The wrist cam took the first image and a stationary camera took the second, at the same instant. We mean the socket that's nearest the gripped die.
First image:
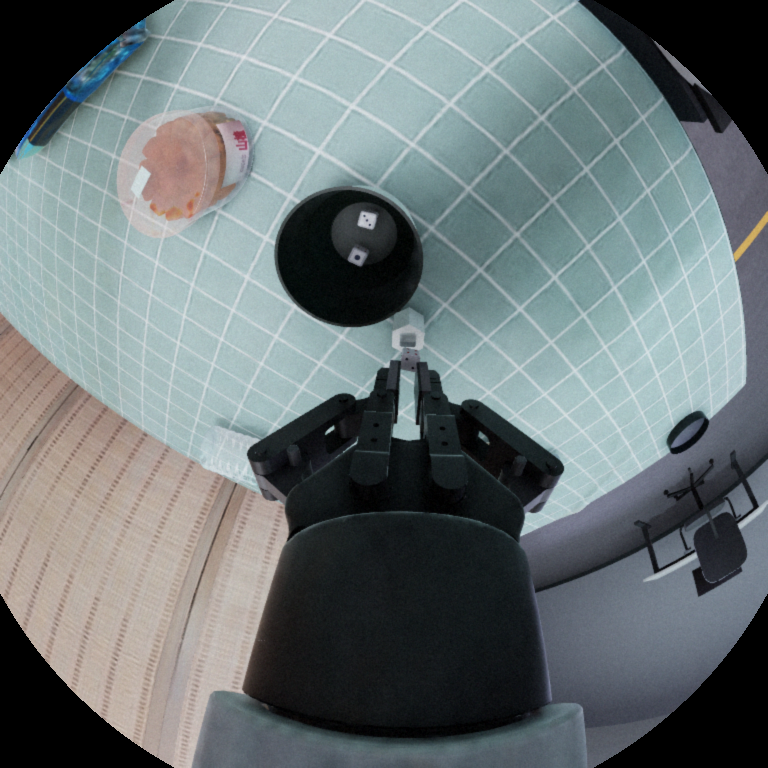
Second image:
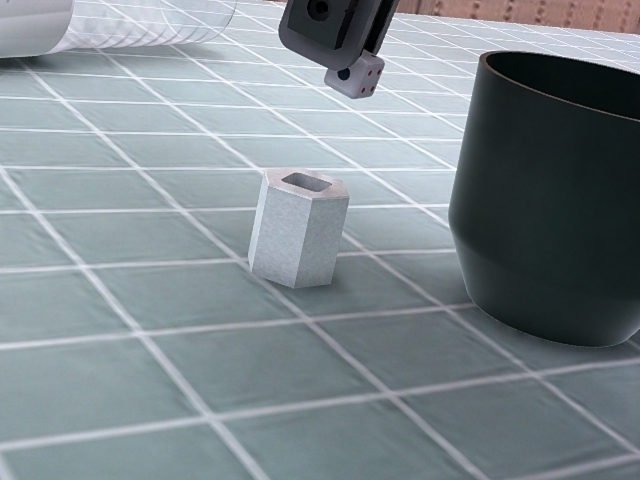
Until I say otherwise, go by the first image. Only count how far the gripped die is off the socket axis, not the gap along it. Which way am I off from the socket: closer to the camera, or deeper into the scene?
Closer to the camera.

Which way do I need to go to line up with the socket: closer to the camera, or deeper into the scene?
Deeper into the scene.

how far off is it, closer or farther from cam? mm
closer, 6.3 mm

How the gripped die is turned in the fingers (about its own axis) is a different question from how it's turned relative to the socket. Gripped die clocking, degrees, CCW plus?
-11°

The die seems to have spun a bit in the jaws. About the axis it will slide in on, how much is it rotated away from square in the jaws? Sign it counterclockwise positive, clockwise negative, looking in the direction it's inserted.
-11°

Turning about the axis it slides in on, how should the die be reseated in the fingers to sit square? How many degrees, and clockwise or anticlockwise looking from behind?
11 degrees anticlockwise

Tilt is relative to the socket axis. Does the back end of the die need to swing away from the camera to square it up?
Yes

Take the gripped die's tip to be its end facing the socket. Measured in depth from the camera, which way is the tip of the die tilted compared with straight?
Away from the camera

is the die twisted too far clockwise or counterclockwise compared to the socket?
clockwise

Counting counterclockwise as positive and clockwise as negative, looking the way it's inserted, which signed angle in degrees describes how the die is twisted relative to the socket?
-10°

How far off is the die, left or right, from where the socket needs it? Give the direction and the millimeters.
1.4 mm right

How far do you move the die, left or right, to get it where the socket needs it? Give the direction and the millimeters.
1.4 mm left

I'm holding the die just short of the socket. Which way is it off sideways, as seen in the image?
Right.
